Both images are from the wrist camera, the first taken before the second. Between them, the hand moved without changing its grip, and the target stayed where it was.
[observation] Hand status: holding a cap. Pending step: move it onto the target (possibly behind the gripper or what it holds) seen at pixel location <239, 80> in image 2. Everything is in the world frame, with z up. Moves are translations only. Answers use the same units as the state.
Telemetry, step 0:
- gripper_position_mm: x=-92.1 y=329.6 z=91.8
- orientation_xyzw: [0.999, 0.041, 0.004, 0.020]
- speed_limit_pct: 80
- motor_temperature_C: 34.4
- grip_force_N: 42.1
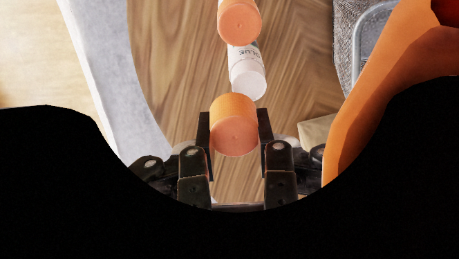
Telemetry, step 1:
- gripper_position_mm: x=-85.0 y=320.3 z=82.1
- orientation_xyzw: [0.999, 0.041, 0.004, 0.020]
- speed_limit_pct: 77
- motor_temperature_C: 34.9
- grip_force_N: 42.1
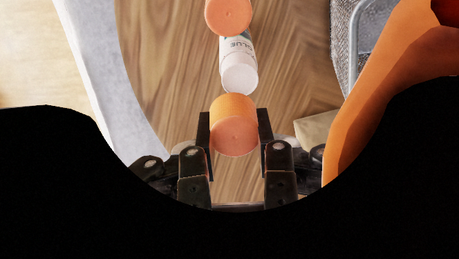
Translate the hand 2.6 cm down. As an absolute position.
x=-85.0 y=320.3 z=56.1
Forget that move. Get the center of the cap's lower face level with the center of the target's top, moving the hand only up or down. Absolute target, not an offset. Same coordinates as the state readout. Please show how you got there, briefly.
Now at x=-85.0 y=320.3 z=82.1
Move by x=0.0 y=0.0 z=-28.3
x: -85.0 + 0.0 = -85.0
y: 320.3 + 0.0 = 320.3
z: 82.1 - 28.3 = 53.8
Answer: x=-85.0 y=320.3 z=53.8
